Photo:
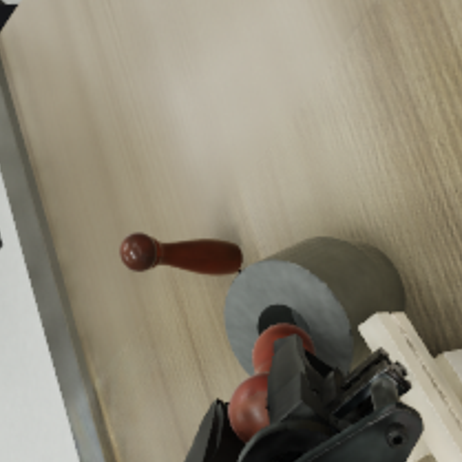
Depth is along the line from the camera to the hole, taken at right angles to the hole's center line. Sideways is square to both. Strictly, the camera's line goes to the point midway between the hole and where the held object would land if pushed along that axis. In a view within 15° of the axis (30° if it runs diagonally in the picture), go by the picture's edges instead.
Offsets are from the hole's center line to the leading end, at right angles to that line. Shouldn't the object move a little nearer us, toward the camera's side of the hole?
No
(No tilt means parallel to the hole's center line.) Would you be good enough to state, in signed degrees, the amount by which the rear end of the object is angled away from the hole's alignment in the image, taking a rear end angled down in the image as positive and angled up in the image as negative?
+17°
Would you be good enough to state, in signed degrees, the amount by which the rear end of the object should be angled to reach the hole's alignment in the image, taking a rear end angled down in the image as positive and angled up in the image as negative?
-17°
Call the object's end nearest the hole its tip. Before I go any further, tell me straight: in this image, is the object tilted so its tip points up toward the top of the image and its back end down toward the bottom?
Yes
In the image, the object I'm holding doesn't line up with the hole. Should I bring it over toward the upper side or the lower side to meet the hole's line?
upper
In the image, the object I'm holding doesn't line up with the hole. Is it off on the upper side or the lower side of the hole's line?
lower
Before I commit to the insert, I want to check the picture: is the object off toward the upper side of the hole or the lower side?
It's off toward the lower side in the picture.
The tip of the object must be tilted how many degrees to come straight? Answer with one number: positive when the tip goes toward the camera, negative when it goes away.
+21°
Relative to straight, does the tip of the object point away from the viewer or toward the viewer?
away
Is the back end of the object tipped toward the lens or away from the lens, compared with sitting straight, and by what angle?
Toward the lens, 21°
